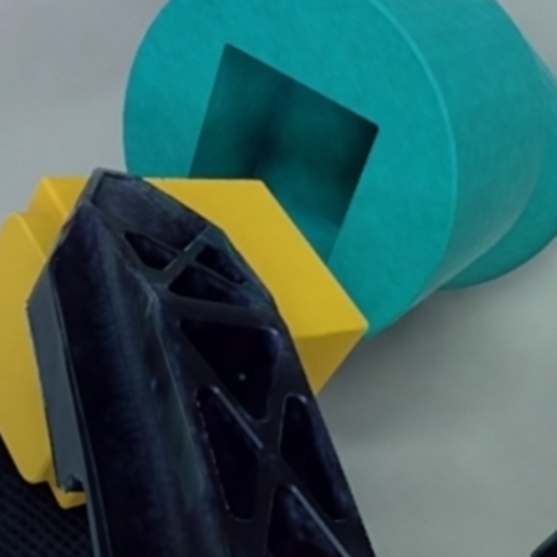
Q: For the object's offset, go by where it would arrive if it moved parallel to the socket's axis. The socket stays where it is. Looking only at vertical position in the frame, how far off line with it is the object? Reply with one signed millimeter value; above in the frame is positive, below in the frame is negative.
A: -23 mm

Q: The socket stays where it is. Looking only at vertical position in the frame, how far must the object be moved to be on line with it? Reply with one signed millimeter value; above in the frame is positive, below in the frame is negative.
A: +23 mm

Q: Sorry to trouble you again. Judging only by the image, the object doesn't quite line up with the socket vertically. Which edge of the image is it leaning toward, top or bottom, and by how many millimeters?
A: Bottom, 23 mm

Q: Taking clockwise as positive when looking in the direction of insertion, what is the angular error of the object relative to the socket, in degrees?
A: 12.5°

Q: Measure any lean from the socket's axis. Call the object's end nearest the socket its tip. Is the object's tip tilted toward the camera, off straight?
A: Yes.

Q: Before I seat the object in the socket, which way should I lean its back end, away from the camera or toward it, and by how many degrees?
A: Toward the camera, by 7.8 degrees.

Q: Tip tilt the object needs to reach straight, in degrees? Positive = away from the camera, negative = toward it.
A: +7.8°

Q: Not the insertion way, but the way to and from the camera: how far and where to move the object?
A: 3 mm farther from the camera

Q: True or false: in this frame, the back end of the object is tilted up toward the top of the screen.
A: True

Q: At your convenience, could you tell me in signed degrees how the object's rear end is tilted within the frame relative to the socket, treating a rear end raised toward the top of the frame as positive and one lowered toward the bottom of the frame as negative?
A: +16.3°
